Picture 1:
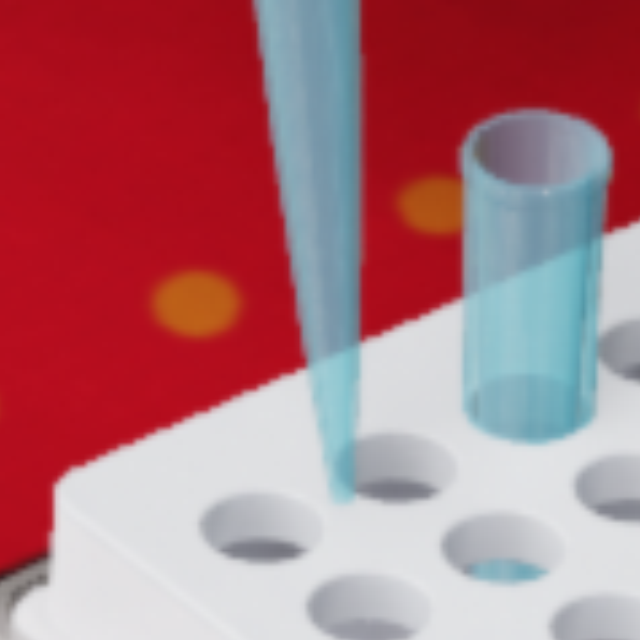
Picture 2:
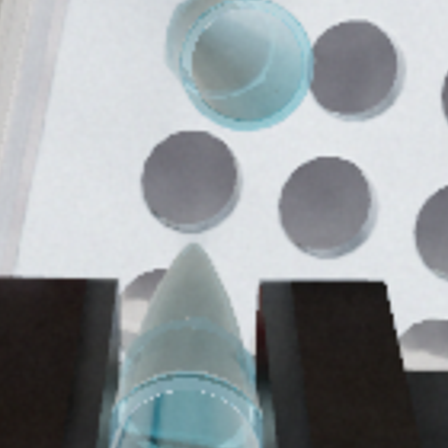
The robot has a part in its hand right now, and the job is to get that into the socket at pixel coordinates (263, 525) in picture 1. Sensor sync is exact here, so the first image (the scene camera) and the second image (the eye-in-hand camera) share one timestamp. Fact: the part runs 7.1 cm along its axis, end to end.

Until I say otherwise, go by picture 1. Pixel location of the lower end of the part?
(342, 499)
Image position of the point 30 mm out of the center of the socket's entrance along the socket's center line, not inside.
(270, 115)
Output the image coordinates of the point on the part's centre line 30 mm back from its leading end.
(313, 74)
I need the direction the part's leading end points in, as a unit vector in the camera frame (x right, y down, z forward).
[0.04, 0.84, 0.54]
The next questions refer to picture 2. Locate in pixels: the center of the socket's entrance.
(164, 318)
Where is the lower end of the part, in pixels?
(193, 251)
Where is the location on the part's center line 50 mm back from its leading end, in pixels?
(188, 383)
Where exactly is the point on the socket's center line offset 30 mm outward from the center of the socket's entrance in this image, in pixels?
(203, 397)
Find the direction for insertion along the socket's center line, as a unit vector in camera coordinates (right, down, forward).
[-0.12, 0.00, 0.99]
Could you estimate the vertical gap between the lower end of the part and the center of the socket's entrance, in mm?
0.3 mm
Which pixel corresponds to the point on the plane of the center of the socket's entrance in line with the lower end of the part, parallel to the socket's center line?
(192, 251)
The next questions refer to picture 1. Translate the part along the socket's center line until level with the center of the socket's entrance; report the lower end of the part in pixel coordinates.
(342, 503)
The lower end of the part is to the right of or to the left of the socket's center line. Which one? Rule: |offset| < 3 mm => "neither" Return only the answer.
right
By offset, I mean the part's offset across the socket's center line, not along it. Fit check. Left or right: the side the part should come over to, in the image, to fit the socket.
Left
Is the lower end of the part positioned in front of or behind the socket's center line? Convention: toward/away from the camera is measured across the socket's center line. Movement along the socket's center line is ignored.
behind
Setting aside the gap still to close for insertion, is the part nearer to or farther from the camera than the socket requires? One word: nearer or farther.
farther
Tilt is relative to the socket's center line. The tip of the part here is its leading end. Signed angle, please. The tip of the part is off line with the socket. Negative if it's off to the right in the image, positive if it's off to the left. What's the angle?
-4°
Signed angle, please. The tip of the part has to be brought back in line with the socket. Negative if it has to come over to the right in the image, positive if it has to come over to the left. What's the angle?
4°
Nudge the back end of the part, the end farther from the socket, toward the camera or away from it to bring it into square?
Toward the camera
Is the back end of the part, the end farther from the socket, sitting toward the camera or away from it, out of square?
Away from it
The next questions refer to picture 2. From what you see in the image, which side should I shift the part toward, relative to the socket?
The left
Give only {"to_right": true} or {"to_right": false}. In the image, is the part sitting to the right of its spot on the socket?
{"to_right": true}
